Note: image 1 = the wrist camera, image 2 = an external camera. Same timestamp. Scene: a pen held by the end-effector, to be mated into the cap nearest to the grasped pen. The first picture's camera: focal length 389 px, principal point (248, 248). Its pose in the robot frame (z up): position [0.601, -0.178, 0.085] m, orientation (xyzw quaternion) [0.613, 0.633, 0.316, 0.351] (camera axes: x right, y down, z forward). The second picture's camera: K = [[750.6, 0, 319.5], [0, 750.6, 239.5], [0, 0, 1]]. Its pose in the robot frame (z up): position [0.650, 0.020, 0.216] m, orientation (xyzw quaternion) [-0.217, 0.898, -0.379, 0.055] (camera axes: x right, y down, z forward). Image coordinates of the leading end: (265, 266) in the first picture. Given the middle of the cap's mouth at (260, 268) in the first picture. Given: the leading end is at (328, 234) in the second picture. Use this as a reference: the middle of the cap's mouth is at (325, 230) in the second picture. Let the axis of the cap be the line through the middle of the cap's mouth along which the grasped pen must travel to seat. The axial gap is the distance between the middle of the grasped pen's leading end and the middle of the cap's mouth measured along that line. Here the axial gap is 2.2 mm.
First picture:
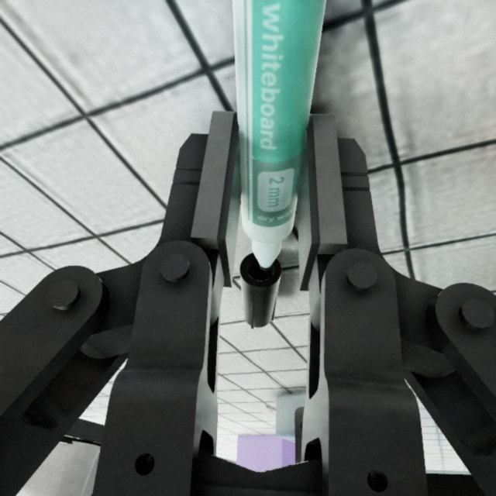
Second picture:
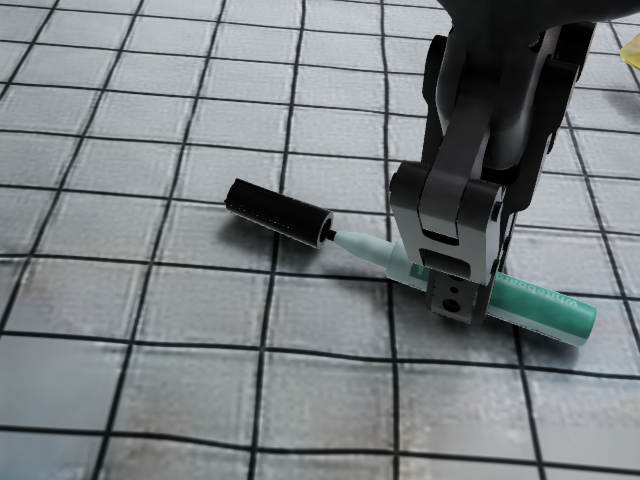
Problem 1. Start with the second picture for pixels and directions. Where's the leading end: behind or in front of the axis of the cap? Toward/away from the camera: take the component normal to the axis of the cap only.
in front
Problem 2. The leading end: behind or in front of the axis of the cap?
in front
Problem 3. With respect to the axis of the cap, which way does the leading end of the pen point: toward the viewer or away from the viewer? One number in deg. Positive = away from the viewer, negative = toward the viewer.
0
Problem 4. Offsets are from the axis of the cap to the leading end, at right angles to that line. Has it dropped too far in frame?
Yes
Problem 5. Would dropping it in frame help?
No
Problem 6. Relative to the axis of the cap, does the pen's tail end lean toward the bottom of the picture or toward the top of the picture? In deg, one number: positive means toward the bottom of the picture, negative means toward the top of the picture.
-1
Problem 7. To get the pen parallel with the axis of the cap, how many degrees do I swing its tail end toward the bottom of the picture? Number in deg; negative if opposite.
1
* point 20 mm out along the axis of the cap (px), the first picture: (262, 238)
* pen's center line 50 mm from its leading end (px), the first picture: (270, 171)
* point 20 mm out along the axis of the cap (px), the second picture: (372, 248)
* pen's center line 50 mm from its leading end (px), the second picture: (450, 277)
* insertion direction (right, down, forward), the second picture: [-0.90, -0.35, 0.26]
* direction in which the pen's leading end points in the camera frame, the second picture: [-0.91, -0.33, 0.27]
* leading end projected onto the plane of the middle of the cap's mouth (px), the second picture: (323, 232)
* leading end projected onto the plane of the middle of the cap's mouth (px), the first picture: (265, 269)
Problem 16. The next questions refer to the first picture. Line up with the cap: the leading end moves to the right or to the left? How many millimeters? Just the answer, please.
left, 1.7 mm
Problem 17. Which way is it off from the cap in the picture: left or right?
Right
